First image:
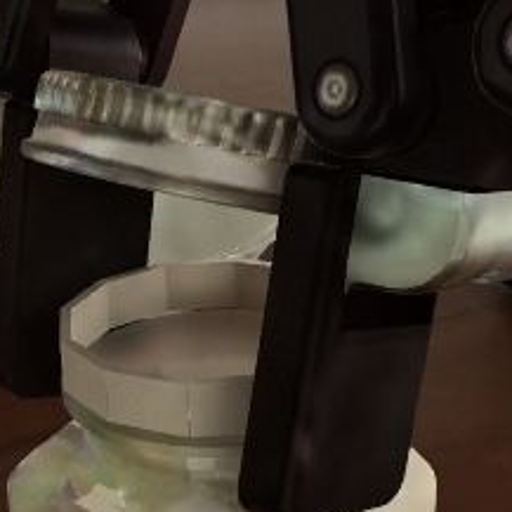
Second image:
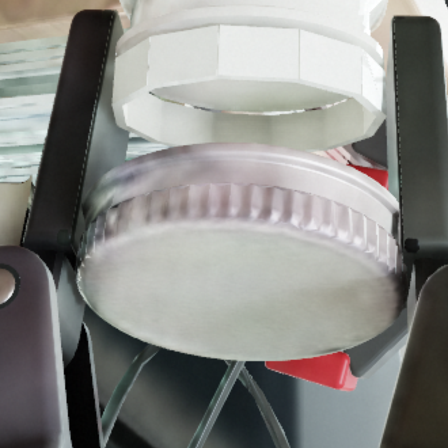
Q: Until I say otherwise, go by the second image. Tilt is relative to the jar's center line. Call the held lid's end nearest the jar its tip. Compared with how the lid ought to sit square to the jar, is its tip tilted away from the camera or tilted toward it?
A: Away from the camera
